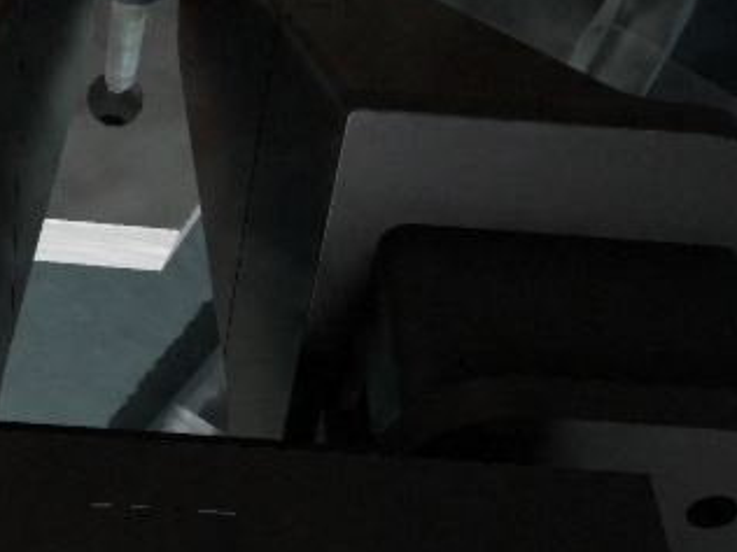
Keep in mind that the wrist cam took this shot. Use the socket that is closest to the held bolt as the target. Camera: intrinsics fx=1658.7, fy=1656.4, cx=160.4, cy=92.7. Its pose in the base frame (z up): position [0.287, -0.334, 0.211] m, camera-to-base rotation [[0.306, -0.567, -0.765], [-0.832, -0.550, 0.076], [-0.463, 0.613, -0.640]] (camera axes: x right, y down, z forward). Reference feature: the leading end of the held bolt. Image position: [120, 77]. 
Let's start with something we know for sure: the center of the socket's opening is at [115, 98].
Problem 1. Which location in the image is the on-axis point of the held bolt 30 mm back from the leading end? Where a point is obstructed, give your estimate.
[127, 19]
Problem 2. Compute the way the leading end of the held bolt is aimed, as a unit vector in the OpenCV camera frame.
[-0.05, 0.23, 0.97]
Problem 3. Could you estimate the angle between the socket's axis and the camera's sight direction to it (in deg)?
13°
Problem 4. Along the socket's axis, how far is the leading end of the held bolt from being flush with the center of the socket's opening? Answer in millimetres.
Unclear from nearly end-on: about 16 to 42 mm. A side view would settle it.
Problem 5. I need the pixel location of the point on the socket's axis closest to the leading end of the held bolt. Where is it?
[119, 65]
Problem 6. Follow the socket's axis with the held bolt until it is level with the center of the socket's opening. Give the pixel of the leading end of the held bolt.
[115, 109]
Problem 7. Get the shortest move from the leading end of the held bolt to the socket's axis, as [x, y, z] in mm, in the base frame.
[0.6, 1.0, -1.2]
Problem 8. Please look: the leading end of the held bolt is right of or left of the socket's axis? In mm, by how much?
Right, 0.1 mm
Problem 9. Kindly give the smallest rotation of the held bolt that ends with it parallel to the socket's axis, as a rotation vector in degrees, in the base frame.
[0, 0, 0]
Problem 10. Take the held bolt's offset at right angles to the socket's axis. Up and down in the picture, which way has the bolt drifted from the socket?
Down
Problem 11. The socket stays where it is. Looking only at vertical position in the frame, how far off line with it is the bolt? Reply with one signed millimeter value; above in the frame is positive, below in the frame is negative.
-1.7 mm
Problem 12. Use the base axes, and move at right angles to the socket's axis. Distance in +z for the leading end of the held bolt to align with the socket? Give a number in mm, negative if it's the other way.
-1.2
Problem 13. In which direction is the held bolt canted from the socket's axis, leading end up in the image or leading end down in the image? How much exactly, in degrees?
0°
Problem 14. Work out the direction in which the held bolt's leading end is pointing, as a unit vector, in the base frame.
[-0.89, -0.01, -0.46]
